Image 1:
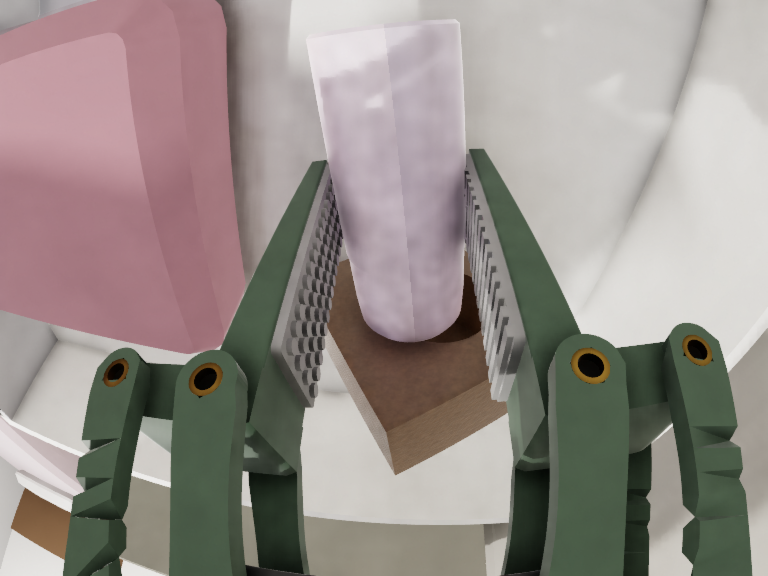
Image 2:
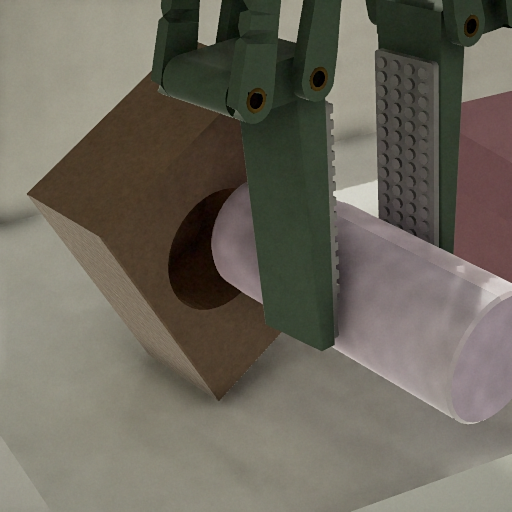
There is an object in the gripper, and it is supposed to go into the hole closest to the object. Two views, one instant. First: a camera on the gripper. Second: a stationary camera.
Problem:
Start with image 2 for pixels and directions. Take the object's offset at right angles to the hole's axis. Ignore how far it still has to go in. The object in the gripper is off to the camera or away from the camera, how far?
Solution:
Away from the camera, 6.0 mm.
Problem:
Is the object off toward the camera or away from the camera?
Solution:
away from the camera
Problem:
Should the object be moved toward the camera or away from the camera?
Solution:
toward the camera
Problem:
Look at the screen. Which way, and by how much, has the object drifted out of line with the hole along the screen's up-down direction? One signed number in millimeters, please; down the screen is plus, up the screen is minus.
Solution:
-10.7 mm
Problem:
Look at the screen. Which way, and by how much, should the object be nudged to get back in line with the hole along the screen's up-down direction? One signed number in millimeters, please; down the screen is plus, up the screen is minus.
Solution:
+10.7 mm
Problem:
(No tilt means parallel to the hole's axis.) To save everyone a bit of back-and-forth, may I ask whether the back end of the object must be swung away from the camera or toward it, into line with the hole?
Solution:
Toward
